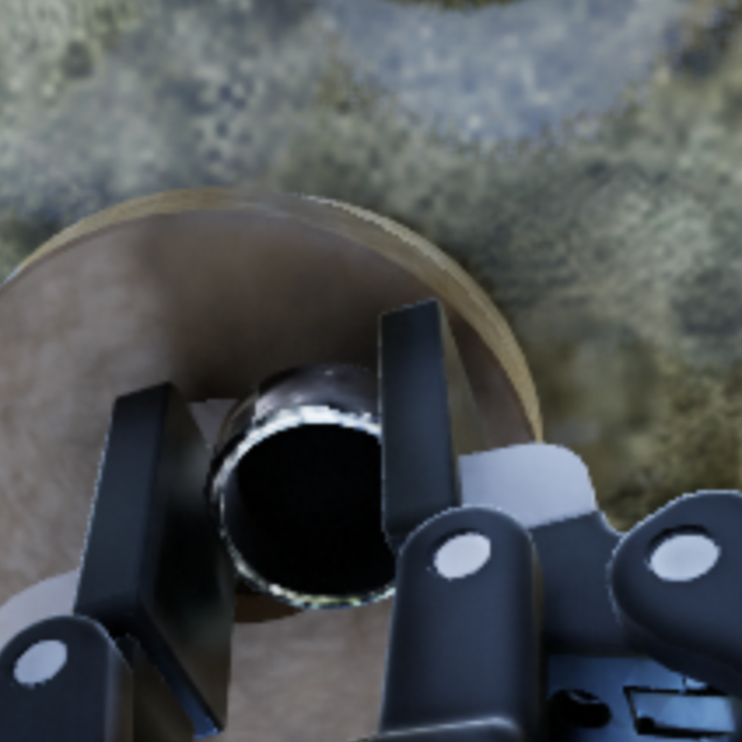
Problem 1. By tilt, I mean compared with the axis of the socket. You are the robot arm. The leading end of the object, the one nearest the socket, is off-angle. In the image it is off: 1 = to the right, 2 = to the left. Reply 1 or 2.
2

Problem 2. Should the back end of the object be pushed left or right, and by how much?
Left, 3°

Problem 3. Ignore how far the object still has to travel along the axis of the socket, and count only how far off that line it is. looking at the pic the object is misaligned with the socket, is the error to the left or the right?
to the right

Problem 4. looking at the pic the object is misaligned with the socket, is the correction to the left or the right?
to the left

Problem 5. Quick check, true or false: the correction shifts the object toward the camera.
False

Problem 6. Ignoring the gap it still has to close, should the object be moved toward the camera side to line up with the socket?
No

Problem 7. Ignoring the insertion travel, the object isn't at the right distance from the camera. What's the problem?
It's too close to the camera.
